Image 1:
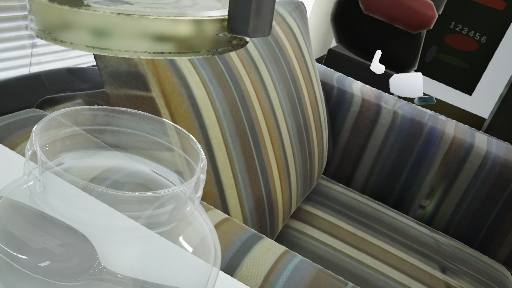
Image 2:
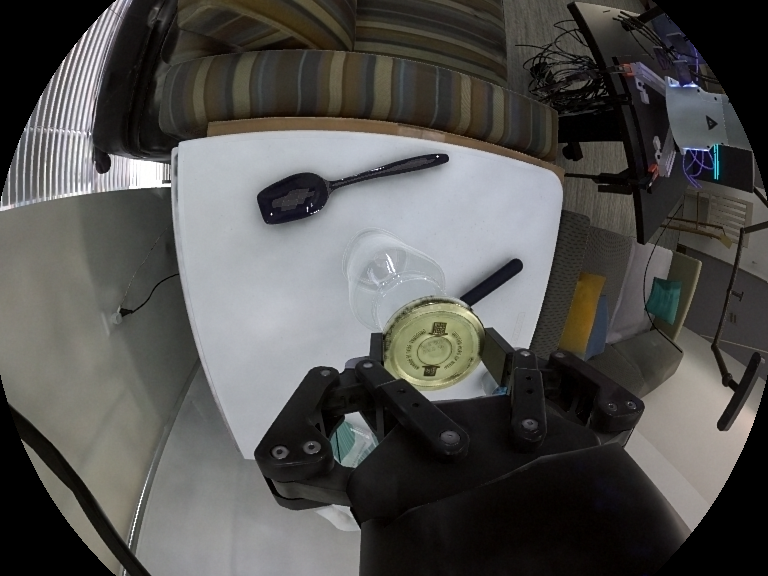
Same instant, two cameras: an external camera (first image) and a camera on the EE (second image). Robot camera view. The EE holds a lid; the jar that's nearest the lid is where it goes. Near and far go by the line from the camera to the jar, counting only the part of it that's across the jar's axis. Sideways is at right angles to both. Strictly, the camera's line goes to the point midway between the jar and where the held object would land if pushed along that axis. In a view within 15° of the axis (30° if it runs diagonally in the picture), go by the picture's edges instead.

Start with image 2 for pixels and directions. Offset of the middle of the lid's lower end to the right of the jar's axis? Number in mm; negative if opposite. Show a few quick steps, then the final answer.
Leading end at (432, 342), jar at (413, 314)
Gap along the axis ≈ 40.6 mm
Pushed straight on, it lands at (412, 314)
Its miss has a component of 1.0 px left
Scale that way ≈ 1.32 px/mm
Offset = 1.0 / 1.32 = 0.8 mm
Answer: -0.8

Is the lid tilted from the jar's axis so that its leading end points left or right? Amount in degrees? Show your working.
Leading end at (432, 342)
10 mm back along its center line: (435, 351)
If it were straight, that would be at (438, 350)
The difference has a component of 2.9 px left
At about 1.67 px/mm, that's 2.9 / 1.67 = 1.7 mm
Its tail end leans asin(1.7 / 10) = 10° that way, so its leading end points right
Answer: Right, 10°
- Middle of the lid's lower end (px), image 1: (144, 31)
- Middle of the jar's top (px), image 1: (124, 144)
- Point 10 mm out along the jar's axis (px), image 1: (129, 118)
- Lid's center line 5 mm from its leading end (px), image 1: (144, 14)
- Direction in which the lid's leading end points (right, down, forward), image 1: [-0.10, 0.91, 0.40]
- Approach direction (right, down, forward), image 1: [-0.28, 0.85, 0.44]
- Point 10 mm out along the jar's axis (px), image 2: (418, 320)
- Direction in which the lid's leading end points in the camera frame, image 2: [-0.02, -0.37, 0.93]
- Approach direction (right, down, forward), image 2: [-0.22, -0.35, 0.91]
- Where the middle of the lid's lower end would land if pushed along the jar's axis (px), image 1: (122, 143)

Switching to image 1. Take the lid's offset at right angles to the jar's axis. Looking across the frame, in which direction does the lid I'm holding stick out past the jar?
To the left.

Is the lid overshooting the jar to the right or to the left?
left
